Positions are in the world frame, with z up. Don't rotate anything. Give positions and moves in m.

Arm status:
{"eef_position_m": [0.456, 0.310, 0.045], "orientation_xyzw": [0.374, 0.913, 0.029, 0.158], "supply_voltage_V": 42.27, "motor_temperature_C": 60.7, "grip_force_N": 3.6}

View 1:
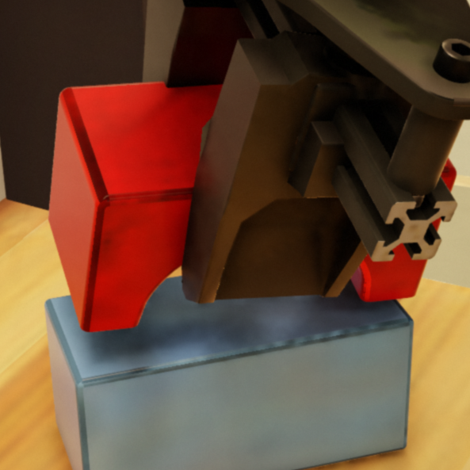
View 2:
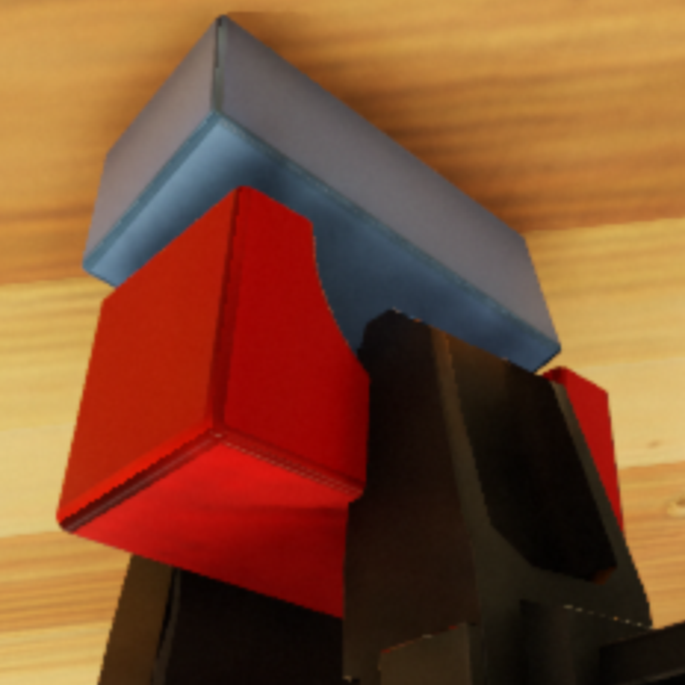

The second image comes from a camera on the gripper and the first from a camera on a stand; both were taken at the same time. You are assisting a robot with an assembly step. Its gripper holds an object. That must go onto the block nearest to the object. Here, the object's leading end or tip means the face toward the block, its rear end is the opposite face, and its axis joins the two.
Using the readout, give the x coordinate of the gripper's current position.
0.456
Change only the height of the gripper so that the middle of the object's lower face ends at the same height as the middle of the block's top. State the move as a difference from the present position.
[0.000, 0.000, -0.008]
